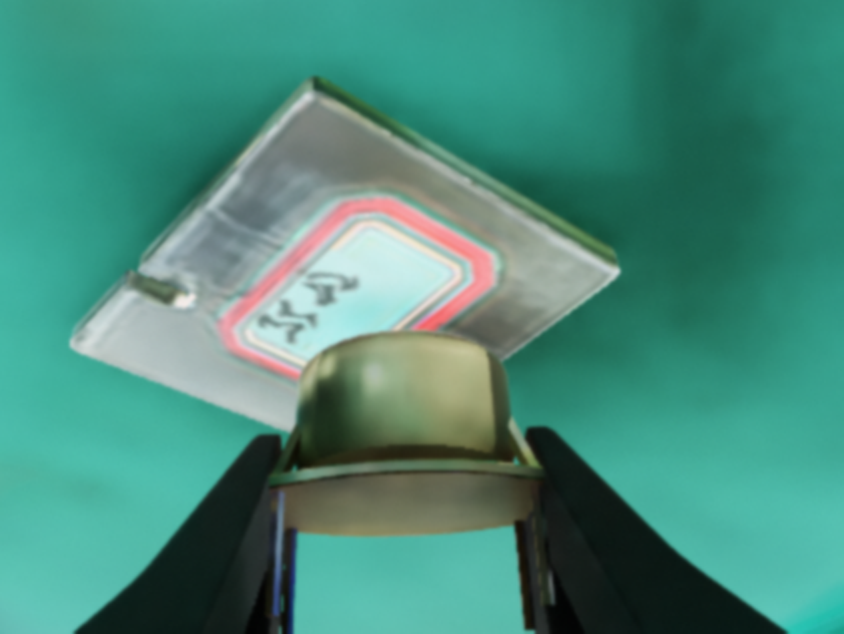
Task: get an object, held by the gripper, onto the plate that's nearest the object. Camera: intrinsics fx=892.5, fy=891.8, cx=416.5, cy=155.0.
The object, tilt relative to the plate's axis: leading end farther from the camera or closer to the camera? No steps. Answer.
closer
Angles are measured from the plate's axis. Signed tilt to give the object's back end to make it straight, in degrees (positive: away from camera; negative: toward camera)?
-13°
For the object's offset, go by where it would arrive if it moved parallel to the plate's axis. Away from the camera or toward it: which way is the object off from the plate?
toward
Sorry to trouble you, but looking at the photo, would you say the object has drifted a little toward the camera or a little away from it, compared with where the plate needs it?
toward
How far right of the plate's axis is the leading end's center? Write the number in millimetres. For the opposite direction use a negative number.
8.9
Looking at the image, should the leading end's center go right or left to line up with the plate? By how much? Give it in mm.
left, 8.9 mm
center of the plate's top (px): (335,312)
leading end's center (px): (402,365)
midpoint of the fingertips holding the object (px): (403,467)
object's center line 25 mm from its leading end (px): (408,578)
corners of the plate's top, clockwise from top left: (293,77), (628,270), (363,465), (64,352)
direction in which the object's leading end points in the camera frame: [-0.04, -0.81, 0.59]
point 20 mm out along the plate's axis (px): (327,446)
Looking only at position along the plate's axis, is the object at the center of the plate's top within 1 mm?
no
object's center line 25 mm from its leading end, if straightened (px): (404,560)
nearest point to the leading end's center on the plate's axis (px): (332,368)
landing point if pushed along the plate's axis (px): (401,310)
